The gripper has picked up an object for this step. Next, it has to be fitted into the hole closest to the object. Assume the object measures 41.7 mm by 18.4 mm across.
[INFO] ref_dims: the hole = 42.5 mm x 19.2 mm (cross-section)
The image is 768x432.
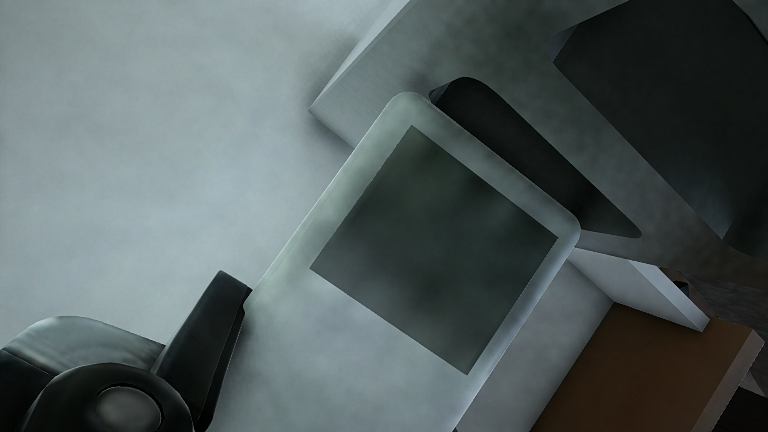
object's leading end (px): (486, 159)
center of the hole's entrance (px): (532, 165)
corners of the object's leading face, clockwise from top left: (411, 80), (591, 222), (542, 219), (393, 104)
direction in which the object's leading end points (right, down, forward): [0.58, -0.81, 0.08]
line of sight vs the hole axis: 68.6°
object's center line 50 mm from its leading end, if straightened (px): (330, 387)
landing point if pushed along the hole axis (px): (491, 151)
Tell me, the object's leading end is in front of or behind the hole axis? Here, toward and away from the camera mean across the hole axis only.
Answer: behind
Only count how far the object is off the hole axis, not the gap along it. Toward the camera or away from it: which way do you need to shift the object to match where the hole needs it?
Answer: Toward
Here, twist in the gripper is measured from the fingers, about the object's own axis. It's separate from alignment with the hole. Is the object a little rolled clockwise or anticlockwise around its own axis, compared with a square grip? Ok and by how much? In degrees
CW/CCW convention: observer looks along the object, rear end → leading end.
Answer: anticlockwise, 6.6°
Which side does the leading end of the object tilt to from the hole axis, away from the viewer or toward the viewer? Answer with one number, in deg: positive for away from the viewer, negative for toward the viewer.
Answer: -1.2
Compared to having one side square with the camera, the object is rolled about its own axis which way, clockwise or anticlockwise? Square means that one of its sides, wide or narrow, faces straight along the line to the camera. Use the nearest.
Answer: clockwise
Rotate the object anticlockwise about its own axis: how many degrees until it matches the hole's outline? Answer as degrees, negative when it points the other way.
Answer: -8.9
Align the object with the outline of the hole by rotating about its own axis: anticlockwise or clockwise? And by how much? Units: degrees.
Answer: clockwise, 8.9°
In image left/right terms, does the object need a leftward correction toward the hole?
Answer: No
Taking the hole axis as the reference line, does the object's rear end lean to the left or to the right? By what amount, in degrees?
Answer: left, 0.3°
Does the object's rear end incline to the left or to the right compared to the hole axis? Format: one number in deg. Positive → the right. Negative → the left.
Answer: -0.3
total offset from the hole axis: 9.0 mm
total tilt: 1.2°
